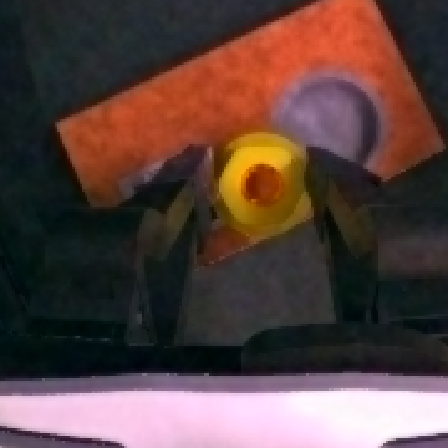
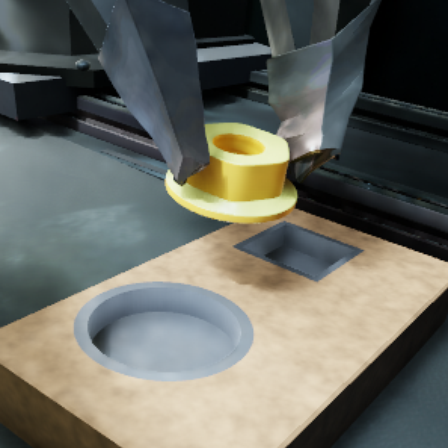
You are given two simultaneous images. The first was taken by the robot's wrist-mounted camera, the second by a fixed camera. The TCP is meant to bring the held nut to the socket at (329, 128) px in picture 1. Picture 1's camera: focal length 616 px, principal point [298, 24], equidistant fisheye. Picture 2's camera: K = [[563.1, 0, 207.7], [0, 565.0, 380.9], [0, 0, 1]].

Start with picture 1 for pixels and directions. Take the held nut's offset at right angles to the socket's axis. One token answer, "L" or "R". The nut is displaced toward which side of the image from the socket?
L
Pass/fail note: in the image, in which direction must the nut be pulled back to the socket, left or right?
Right
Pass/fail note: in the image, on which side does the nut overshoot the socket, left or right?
Left
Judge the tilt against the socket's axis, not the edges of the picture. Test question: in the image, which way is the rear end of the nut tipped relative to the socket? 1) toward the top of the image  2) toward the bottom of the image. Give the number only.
1
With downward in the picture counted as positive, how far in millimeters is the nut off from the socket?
+18 mm
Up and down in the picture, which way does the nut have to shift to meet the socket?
Up
